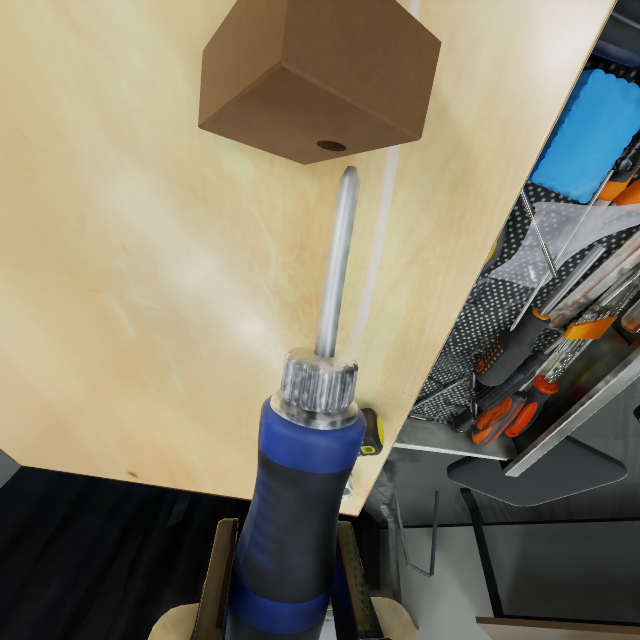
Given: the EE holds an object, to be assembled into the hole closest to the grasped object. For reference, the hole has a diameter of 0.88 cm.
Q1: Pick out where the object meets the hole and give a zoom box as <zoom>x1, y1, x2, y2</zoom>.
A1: <zoom>250, 90, 440, 280</zoom>
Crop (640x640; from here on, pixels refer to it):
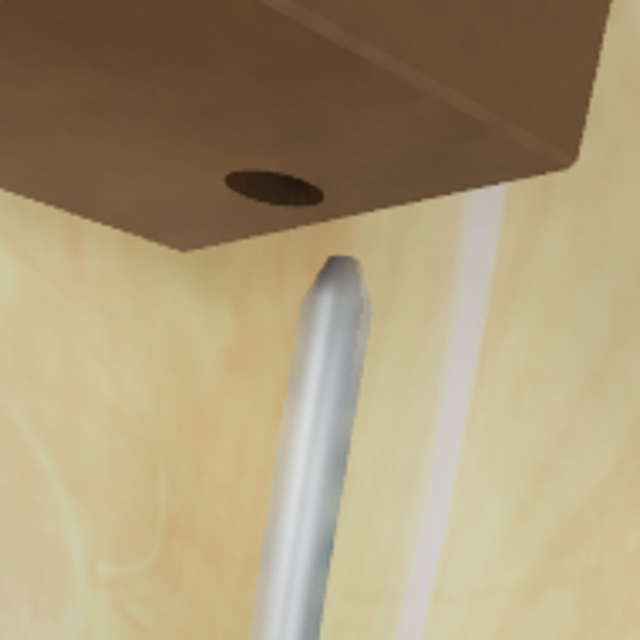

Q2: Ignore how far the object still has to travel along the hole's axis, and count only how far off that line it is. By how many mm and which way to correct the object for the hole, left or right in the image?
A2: 7.0 mm left

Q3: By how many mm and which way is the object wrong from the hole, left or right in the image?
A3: 7.0 mm right
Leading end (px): [344, 261]
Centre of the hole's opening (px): [274, 189]
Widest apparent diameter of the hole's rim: 102 px
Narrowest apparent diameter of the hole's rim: 32 px
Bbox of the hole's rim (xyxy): [224, 170, 324, 206]
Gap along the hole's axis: 4.8 mm
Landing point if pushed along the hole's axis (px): [354, 202]
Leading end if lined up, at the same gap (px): [265, 248]
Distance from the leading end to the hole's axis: 7.0 mm
